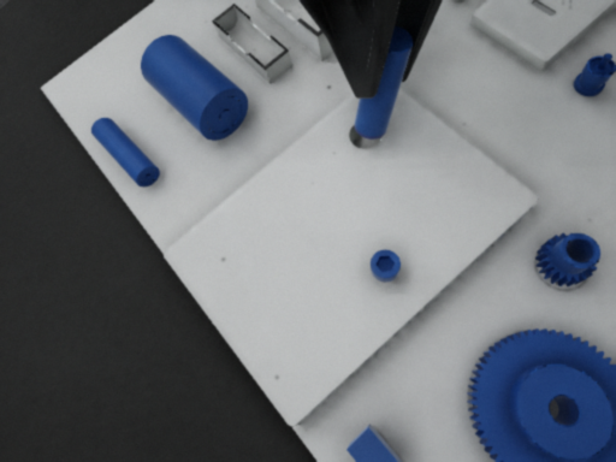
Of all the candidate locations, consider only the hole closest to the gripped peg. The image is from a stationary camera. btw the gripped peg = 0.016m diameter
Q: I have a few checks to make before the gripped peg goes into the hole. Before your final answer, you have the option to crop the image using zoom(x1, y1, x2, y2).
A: zoom(300, 30, 490, 220)
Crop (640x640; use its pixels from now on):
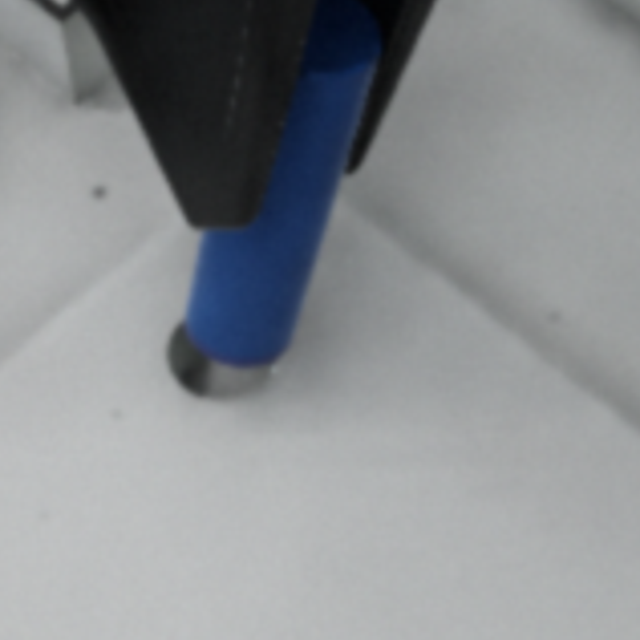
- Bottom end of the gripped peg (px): (238, 326)
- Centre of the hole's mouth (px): (222, 350)
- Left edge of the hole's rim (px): (167, 355)
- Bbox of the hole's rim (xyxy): [168, 303, 278, 398]
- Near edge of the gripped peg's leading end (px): (243, 370)
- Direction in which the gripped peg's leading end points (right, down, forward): [-0.04, 0.47, 0.88]
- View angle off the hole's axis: 32°
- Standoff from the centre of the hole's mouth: 12 mm
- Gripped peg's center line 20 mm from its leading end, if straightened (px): (234, 242)
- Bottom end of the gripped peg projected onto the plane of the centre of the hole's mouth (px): (240, 370)

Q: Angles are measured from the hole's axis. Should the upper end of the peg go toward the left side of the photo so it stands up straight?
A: Yes

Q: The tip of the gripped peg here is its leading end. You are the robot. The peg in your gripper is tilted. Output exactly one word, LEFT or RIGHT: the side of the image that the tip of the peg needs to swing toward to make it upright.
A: RIGHT

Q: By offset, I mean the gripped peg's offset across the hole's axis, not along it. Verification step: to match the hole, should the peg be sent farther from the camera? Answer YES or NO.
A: YES

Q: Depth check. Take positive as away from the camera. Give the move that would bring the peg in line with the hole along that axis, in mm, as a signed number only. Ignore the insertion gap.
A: +4

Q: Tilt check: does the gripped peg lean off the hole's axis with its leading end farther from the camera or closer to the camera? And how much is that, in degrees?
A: 9° closer

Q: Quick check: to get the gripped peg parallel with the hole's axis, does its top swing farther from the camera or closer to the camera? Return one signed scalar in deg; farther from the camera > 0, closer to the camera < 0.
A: -9
